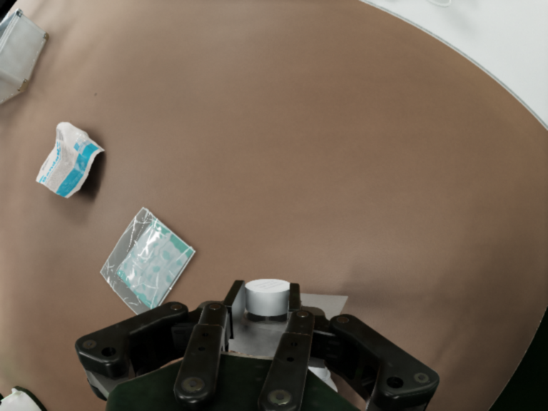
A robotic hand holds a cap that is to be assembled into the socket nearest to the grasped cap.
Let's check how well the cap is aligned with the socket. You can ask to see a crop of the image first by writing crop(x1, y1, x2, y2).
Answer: crop(210, 260, 310, 360)
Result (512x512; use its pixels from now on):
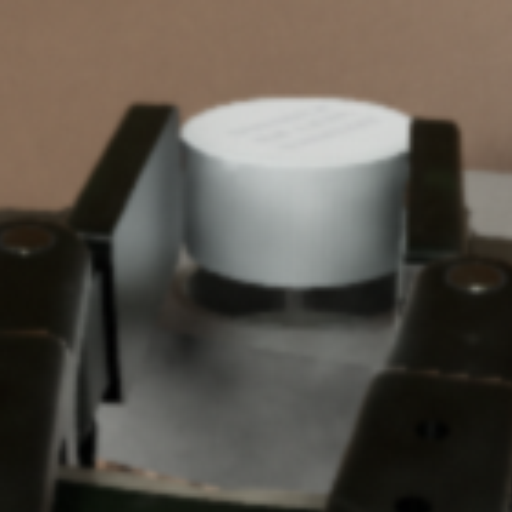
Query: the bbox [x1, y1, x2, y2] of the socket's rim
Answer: [184, 251, 414, 325]
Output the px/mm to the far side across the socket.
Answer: 2.4
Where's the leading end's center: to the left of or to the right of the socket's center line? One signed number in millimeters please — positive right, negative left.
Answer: +0.4
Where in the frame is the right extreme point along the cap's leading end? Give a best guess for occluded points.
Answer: (420, 241)
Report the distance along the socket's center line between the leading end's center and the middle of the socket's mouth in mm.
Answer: 8.9 mm
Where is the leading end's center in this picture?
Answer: (302, 242)
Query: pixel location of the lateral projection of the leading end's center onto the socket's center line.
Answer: (299, 223)
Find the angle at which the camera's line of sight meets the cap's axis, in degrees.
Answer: 69 degrees
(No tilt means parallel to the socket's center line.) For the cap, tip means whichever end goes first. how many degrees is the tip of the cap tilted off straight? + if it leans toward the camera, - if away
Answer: -4°
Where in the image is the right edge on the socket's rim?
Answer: (414, 284)
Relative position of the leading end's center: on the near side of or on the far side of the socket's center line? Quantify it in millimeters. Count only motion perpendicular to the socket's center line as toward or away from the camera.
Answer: near side, 8.5 mm
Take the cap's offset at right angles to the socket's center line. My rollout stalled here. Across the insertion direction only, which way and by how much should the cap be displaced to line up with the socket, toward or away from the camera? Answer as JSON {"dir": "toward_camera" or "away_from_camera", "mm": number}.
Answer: {"dir": "away_from_camera", "mm": 8.5}
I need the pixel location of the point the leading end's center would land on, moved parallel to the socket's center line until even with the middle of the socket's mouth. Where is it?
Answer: (302, 306)
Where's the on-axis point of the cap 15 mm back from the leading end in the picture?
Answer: (302, 131)
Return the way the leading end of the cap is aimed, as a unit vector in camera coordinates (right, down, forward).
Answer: [0.00, 1.00, -0.03]
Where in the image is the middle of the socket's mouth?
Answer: (299, 285)
